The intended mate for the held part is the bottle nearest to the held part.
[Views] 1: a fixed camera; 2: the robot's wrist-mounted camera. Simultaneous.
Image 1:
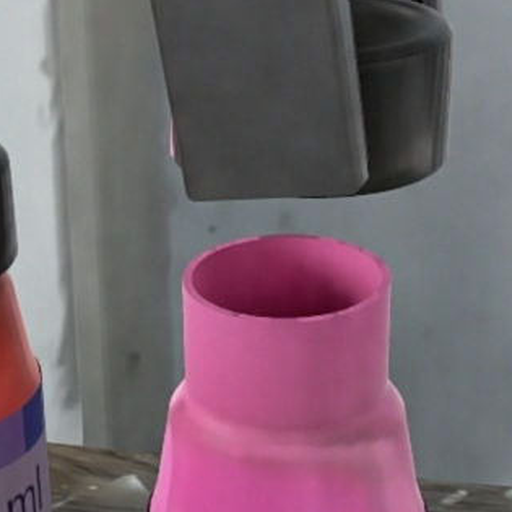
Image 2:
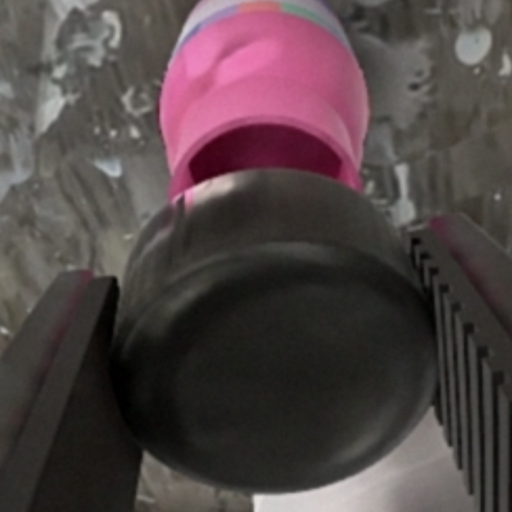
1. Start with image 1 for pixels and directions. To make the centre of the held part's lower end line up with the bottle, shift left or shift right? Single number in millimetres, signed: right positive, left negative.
-3

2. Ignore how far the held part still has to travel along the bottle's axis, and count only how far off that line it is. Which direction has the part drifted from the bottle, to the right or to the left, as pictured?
It has drifted to the right.

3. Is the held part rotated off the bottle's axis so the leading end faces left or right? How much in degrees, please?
Left, 1 deg

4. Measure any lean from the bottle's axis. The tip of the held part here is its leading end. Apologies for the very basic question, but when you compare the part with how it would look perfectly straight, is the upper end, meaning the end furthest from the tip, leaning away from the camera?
Yes

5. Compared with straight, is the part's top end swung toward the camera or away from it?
The top end is swung away from the camera.

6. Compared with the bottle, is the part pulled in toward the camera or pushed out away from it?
Pulled in
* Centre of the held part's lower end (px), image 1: (307, 152)
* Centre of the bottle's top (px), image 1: (285, 276)
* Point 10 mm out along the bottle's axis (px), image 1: (285, 208)
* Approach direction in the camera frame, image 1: [0.08, 0.89, 0.46]
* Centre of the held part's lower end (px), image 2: (267, 298)
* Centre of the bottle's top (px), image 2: (265, 207)
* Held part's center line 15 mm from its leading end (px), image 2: (277, 377)
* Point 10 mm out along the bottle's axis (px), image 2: (266, 242)
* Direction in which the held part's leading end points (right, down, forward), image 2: [-0.07, -0.28, 0.96]
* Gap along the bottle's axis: 19 mm
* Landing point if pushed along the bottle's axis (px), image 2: (266, 226)
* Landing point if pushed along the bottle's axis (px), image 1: (306, 279)
